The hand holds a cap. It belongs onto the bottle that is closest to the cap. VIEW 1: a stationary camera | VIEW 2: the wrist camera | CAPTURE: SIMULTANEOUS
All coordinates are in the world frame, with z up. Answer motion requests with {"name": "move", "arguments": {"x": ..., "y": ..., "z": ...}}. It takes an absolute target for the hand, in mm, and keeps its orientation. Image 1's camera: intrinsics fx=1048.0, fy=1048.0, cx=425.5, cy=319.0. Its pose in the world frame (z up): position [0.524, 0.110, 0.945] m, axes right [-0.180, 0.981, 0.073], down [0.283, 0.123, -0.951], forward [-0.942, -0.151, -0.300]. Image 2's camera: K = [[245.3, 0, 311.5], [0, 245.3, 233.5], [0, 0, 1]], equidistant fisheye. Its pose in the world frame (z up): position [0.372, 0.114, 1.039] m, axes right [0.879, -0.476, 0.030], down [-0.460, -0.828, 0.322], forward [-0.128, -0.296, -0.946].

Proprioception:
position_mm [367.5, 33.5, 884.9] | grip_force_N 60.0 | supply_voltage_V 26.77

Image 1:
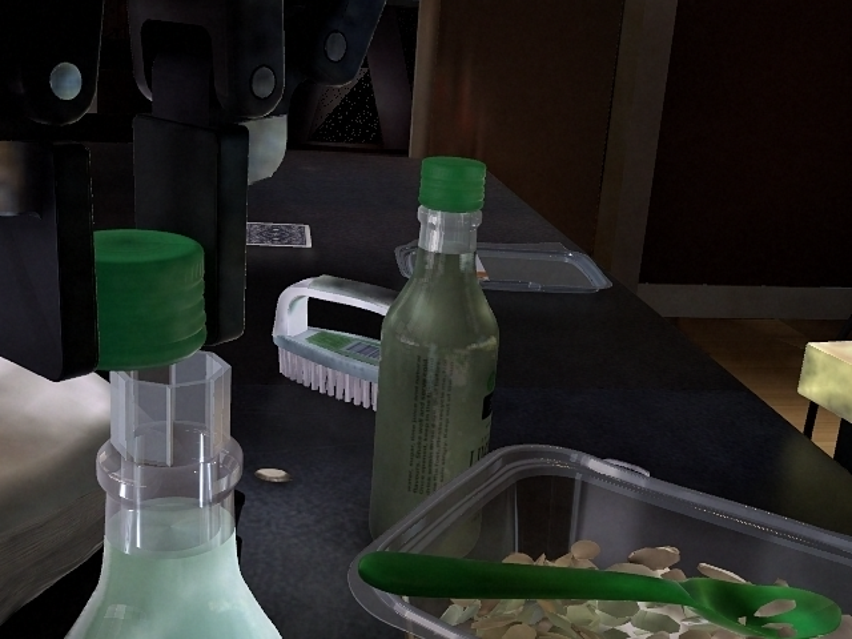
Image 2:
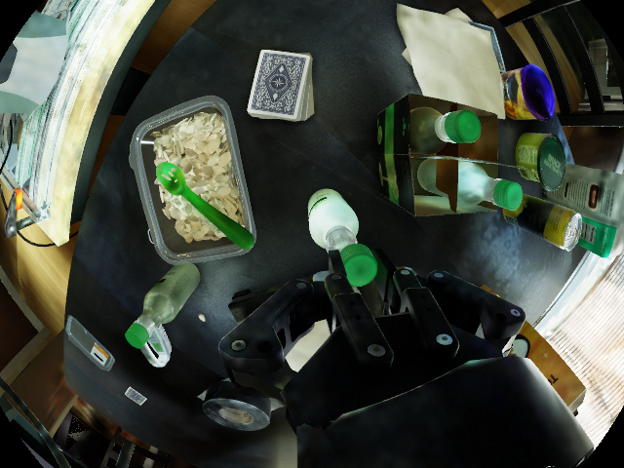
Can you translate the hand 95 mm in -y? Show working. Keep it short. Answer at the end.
Now at [367.5, 33.5, 884.9]
Move by [0.0, -95.0, 0.0]
x: 367.5 + 0.0 = 367.5
y: 33.5 - 95.0 = -61.5
z: 884.9 + 0.0 = 884.9
Final answer: {"name": "move", "arguments": {"x": 367.5, "y": -61.5, "z": 884.9}}
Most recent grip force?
60.0 N
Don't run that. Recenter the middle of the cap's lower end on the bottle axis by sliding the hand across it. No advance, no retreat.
{"name": "move", "arguments": {"x": 363.0, "y": 39.0, "z": 884.9}}
